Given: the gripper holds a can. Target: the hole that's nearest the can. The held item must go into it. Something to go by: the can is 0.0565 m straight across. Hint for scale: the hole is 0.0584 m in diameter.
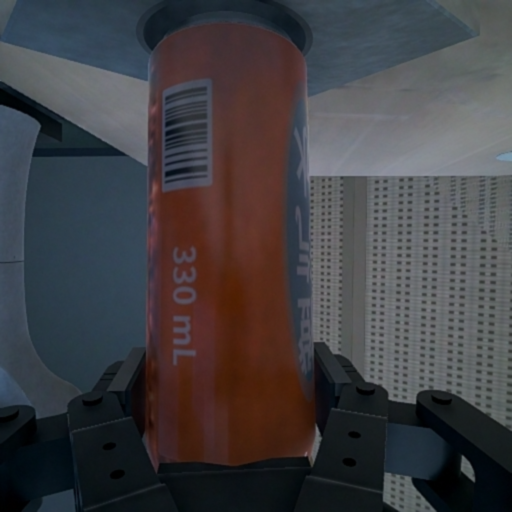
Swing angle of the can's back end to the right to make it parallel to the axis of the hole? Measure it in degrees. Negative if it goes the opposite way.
-1

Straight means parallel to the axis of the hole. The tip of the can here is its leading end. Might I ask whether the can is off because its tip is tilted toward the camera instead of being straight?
No

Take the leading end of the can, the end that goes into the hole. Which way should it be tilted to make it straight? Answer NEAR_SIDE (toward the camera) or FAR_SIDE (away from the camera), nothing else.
NEAR_SIDE

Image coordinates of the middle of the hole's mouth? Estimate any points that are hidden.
(225, 43)

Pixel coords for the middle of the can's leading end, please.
(228, 54)

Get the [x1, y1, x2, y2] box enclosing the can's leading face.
[159, 8, 295, 87]

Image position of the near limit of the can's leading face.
(228, 9)

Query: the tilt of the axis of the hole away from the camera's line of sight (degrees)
65

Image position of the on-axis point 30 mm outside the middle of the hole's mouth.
(225, 126)

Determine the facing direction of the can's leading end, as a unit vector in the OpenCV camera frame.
[-0.01, -1.00, 0.08]

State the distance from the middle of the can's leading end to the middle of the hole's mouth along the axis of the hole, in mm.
4.0

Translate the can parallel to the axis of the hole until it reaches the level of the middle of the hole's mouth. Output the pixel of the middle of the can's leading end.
(228, 43)
